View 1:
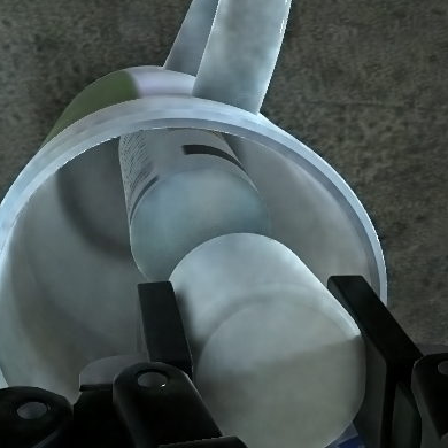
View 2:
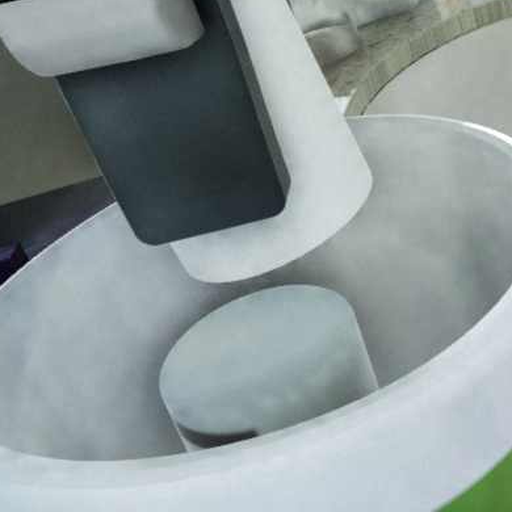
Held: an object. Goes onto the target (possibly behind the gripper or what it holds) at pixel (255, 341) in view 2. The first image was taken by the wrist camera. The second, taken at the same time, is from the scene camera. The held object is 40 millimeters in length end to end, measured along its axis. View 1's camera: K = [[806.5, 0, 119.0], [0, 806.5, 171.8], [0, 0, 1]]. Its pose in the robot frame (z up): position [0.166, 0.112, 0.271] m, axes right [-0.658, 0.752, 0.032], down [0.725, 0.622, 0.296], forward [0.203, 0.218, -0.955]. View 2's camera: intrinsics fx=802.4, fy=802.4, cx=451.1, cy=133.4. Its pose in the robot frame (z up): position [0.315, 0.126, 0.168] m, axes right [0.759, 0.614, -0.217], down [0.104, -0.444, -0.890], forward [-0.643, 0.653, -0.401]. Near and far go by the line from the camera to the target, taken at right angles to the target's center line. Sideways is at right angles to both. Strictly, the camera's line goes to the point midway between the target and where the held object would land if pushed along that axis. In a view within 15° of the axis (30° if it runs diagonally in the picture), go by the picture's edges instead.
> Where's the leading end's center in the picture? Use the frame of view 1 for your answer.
(238, 307)
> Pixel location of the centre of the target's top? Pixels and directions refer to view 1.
(200, 236)
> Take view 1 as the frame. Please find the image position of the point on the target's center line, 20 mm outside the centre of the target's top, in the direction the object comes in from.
(212, 270)
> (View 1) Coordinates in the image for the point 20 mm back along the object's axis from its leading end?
(255, 338)
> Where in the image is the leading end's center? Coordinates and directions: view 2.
(279, 216)
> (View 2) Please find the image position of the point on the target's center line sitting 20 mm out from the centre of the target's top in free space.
(216, 244)
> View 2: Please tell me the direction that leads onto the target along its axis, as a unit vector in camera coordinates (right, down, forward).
[0.22, 0.89, 0.40]
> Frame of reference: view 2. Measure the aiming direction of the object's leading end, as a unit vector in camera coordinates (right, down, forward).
[0.36, 0.85, 0.40]
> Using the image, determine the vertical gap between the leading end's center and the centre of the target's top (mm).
19.4 mm
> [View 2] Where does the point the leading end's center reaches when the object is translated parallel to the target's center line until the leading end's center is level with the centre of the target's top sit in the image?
(312, 308)
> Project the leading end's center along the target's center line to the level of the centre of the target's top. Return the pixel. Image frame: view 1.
(224, 271)
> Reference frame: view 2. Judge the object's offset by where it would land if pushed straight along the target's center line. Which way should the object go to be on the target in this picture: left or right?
left
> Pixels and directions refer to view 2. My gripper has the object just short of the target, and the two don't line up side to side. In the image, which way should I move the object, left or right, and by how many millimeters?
Left, 10.9 mm
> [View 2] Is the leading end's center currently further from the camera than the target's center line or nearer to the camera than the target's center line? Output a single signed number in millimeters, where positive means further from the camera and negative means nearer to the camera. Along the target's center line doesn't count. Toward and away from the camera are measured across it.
2.6
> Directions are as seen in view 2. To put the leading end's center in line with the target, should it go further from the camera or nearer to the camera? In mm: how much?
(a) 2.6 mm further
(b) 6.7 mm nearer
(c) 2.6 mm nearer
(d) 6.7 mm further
c
